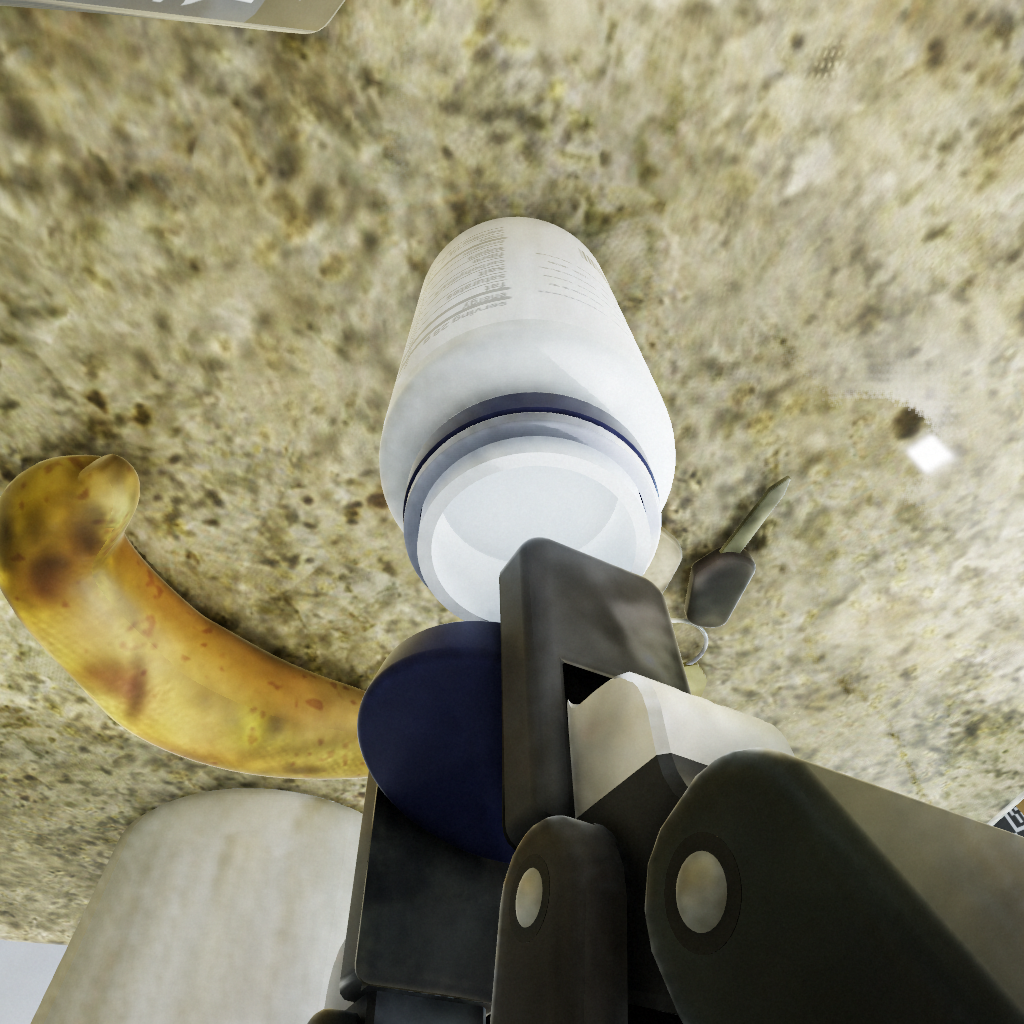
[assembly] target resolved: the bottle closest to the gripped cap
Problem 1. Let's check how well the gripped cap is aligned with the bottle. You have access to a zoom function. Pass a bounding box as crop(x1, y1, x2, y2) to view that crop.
crop(290, 390, 840, 940)
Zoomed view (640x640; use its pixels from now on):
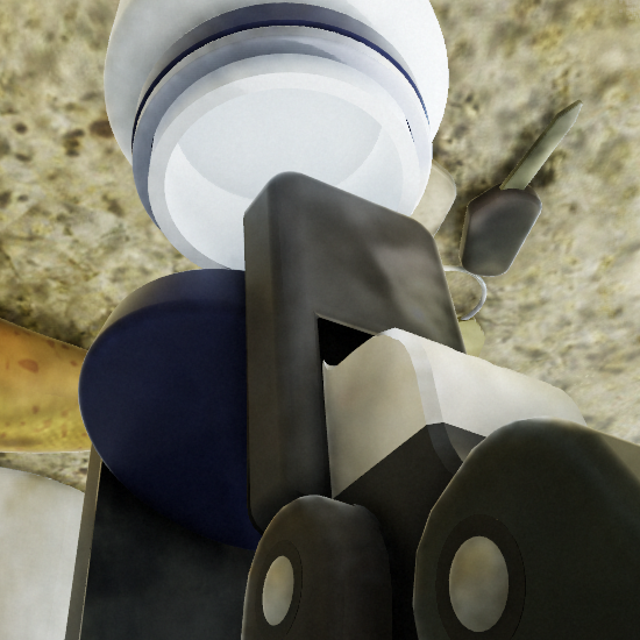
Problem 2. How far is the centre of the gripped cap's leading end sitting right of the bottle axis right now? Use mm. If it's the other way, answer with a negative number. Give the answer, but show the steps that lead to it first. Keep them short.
Leading end at (250, 399), bottle at (284, 190)
Gap along the axis ≈ 16.4 mm
Pushed straight on, it lands at (248, 298)
Its miss has a component of 40.6 px left
Scale that way ≈ 7.79 px/mm
Offset = 40.6 / 7.79 = 5.2 mm
So: -5.2
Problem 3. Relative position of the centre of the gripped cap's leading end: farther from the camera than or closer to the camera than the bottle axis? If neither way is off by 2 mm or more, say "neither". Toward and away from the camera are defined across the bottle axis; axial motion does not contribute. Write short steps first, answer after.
Leading end at (250, 399), bottle at (284, 190)
Gap along the axis ≈ 16.4 mm
Pushed straight on, it lands at (248, 298)
Its miss has a component of 105.6 px farther from the camera
Scale that way ≈ 5.81 px/mm
Offset = 105.6 / 5.81 = 18.2 mm
So: Farther
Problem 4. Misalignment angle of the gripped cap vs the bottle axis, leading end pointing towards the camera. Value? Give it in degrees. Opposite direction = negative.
-6
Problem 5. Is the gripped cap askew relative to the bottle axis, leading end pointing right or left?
Right
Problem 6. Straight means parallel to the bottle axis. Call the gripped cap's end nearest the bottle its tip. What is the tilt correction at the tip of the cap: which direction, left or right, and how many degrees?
Left, 16°
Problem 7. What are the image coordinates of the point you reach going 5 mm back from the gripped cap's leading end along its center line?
(238, 432)
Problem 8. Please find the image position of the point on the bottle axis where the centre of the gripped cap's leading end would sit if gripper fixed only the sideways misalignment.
(291, 287)
